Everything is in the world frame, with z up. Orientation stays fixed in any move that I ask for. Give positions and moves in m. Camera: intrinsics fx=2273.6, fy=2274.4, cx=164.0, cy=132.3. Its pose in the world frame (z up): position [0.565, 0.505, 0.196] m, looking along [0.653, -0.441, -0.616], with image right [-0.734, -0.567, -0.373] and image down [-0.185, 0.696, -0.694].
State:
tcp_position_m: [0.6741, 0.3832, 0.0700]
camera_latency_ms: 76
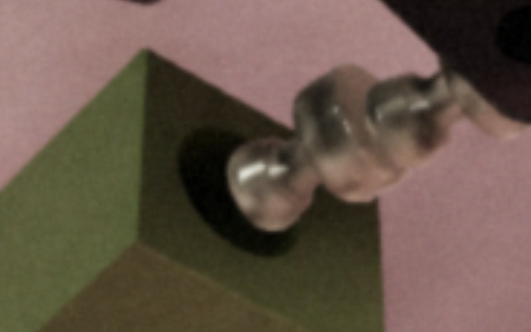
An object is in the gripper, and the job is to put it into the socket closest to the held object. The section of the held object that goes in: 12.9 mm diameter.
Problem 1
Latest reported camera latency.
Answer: 76 ms

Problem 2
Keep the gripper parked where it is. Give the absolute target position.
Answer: [0.6741, 0.3832, 0.0700]
